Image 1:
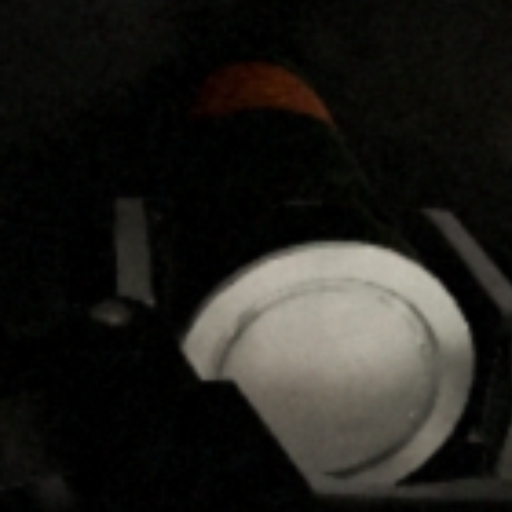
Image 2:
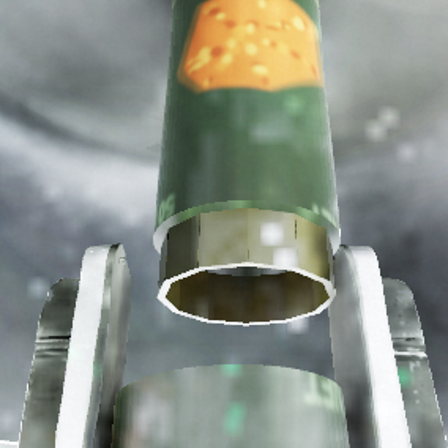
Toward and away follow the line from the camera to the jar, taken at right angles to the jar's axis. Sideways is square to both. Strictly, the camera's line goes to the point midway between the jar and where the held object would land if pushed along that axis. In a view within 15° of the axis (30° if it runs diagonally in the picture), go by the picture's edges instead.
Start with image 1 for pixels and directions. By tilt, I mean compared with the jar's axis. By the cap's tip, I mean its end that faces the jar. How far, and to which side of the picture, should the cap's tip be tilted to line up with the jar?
4° to the right

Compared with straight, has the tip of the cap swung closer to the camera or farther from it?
farther

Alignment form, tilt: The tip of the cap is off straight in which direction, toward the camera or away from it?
The tip is off straight by 3° away from the camera.

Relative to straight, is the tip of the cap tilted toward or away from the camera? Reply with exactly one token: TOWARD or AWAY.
AWAY

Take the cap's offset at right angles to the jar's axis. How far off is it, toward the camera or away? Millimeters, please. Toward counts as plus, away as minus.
+6.9 mm

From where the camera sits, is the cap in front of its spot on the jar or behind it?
in front

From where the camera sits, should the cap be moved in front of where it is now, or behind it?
behind

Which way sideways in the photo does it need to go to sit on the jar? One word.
right
